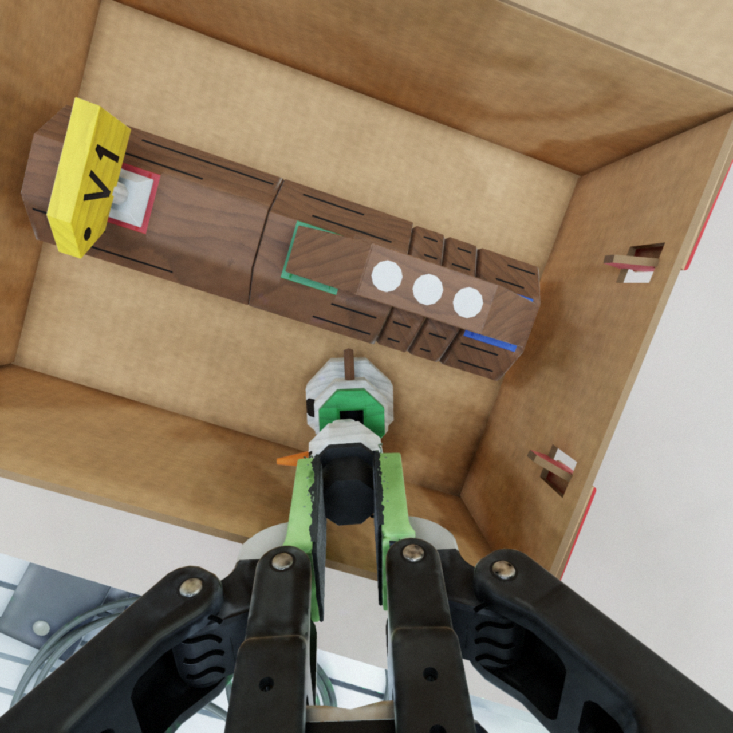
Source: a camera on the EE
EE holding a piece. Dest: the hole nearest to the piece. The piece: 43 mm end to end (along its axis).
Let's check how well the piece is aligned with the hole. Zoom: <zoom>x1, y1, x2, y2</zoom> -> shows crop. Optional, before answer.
<zoom>300, 390, 400, 490</zoom>
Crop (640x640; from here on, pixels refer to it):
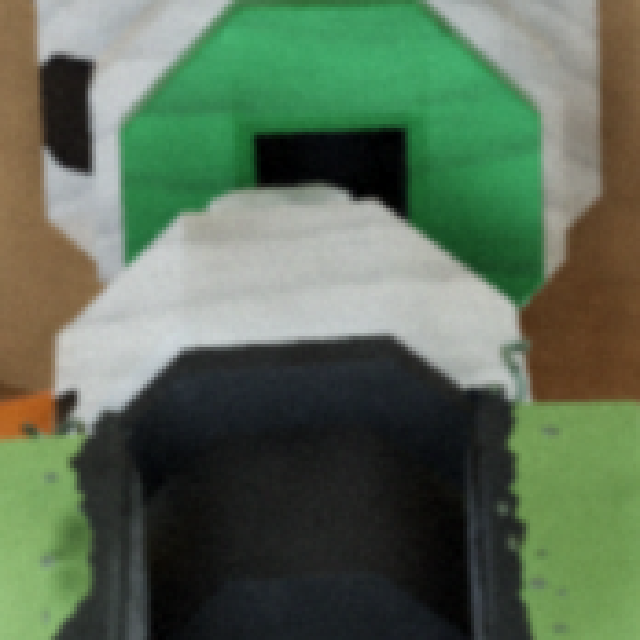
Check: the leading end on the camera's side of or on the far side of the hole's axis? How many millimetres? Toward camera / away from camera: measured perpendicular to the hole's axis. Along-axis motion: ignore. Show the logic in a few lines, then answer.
Leading end at [281, 226], hole at [333, 209]
Gap along the axis ≈ 5.4 mm
Pushed straight in, it lands at [280, 202]
Its miss has a component of 11.9 px towards the camera
Scale that way ≈ 16.29 px/mm
Offset = 11.9 / 16.29 = 0.7 mm
So: 0.7 mm to the camera's side
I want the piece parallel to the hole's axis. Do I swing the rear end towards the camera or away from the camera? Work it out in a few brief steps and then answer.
If it were straight, the piece would be seen about 15° from end-on
It's seen about 32° from end-on
Its rear end leans 32 - 15 = 17° away from the camera, so its leading end points towards the camera
So: Towards
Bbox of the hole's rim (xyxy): [243, 121, 423, 297]
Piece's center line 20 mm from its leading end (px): [293, 430]
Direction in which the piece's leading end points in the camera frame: [-0.07, -0.44, 0.90]
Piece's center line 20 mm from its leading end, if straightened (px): [287, 328]
